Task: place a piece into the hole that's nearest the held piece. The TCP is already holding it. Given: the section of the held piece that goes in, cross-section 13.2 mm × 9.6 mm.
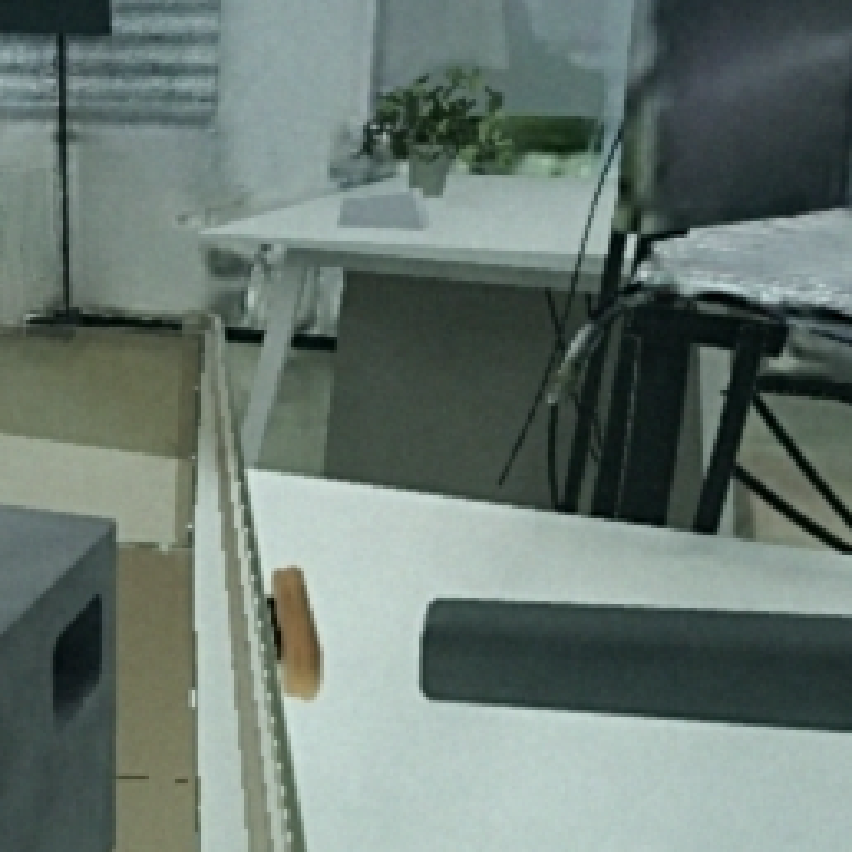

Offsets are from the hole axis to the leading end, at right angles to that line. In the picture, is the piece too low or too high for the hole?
It's too high in the picture.
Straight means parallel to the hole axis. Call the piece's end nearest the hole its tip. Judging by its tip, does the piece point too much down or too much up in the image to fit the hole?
down
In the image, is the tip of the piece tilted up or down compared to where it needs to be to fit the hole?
down
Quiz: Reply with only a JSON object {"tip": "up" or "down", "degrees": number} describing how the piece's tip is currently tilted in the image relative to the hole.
{"tip": "down", "degrees": 6}
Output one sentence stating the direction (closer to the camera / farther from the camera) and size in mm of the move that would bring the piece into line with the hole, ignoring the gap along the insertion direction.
Move it 4 mm farther from the camera.
